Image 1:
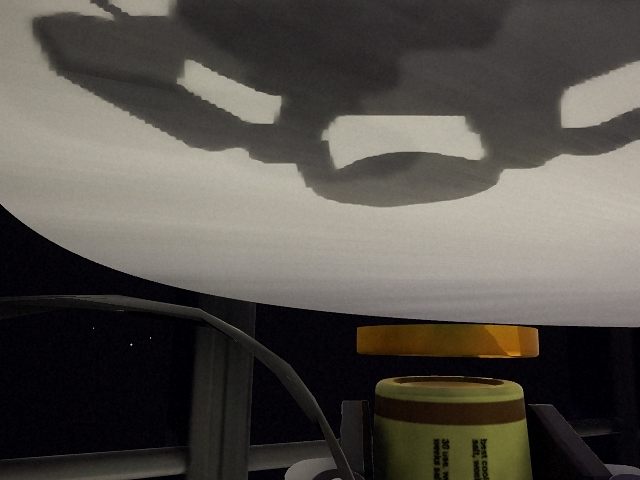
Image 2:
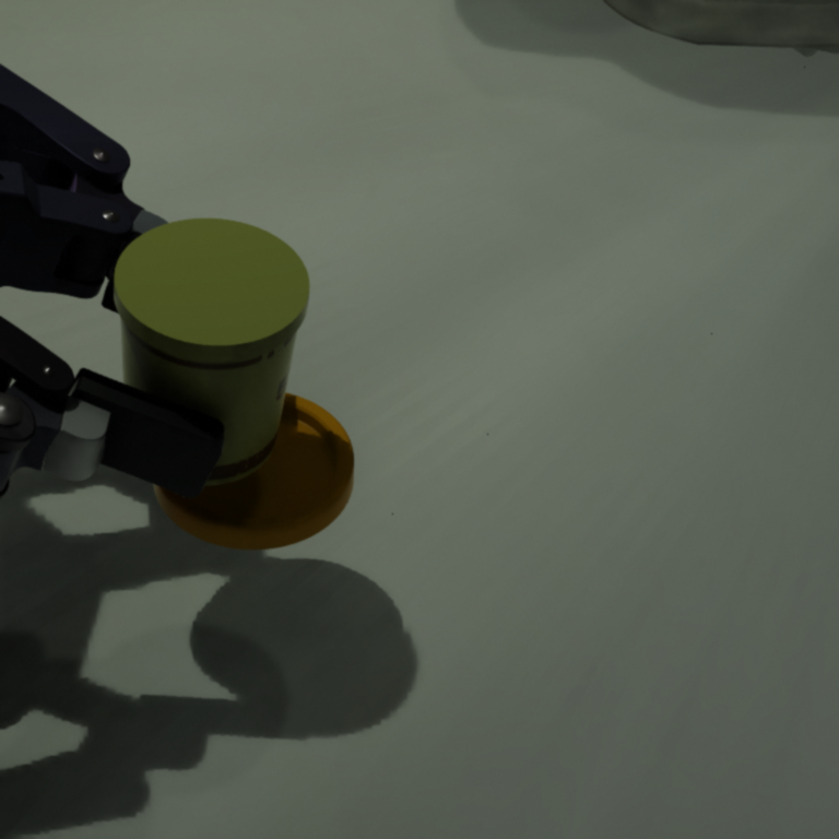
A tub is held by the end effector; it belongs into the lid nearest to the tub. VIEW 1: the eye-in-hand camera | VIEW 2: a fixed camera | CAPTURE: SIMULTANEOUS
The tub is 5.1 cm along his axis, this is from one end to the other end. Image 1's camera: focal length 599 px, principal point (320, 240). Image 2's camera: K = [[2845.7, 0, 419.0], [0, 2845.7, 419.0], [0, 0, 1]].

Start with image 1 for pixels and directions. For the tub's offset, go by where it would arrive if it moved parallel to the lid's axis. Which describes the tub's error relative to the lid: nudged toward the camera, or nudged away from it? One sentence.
It's nudged toward the camera.

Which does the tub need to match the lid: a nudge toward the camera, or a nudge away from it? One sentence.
It needs a nudge away from the camera.

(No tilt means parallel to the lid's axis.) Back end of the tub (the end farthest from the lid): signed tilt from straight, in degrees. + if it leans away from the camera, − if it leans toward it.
4°

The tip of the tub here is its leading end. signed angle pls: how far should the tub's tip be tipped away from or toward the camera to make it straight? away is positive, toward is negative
+4°

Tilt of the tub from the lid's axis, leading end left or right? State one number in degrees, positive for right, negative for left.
-1

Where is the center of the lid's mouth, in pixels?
(445, 355)

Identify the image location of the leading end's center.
(447, 381)

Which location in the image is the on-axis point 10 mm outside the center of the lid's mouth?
(445, 391)

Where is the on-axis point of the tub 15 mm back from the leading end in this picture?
(449, 440)

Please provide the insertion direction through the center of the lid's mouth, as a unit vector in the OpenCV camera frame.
[0.03, -0.98, 0.20]

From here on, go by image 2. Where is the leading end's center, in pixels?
(201, 435)

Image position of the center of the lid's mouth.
(253, 456)

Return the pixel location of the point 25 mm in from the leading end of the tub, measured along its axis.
(205, 360)

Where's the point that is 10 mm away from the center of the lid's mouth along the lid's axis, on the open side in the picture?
(253, 427)

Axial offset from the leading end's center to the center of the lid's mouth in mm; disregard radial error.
6.9 mm

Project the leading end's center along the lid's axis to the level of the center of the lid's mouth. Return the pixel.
(201, 455)

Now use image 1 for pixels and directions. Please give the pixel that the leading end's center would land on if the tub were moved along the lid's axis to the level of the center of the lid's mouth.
(446, 354)

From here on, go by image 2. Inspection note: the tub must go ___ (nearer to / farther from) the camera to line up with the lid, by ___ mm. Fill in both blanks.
Nearer to, 0.9 mm

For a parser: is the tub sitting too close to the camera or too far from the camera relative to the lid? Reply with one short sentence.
It is too far from the camera.

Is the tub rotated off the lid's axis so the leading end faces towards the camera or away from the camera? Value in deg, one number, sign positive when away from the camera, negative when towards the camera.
-1
